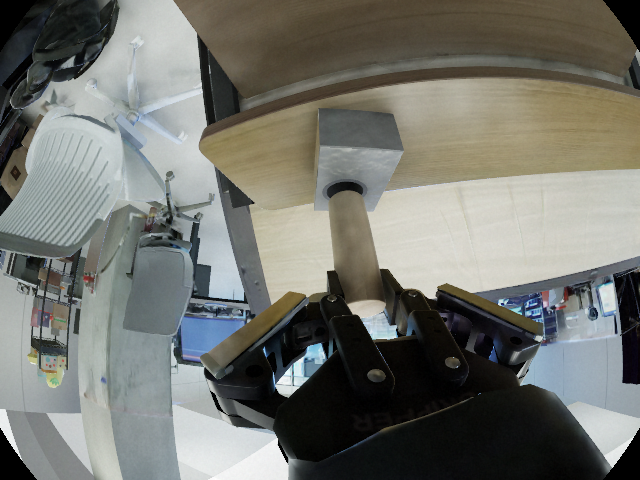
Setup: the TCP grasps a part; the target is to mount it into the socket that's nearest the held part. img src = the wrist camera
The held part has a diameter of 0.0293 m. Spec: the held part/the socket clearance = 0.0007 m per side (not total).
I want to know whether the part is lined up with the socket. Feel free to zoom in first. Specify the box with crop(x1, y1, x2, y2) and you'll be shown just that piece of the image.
crop(250, 130, 450, 330)
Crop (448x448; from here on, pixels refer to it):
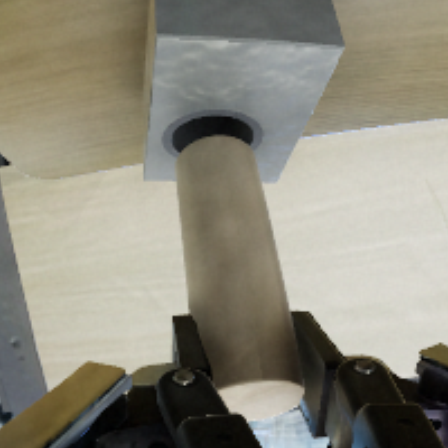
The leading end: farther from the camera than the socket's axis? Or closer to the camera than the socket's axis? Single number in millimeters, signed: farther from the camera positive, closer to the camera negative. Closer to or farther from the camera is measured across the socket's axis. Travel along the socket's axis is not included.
-2.6
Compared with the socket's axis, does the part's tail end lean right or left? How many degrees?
right, 4 degrees
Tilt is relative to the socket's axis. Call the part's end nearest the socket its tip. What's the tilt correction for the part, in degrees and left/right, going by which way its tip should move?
4° right
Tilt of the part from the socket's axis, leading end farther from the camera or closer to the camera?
farther
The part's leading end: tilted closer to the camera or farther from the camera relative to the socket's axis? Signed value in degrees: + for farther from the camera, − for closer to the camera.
16
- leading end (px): (215, 165)
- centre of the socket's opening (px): (212, 139)
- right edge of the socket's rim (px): (253, 136)
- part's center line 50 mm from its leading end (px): (234, 281)
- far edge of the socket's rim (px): (214, 159)
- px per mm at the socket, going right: 2.7
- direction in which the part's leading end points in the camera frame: [-0.05, -0.79, 0.61]
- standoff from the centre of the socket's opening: 12.7 mm
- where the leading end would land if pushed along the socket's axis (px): (213, 135)
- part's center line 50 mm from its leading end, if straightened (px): (224, 300)
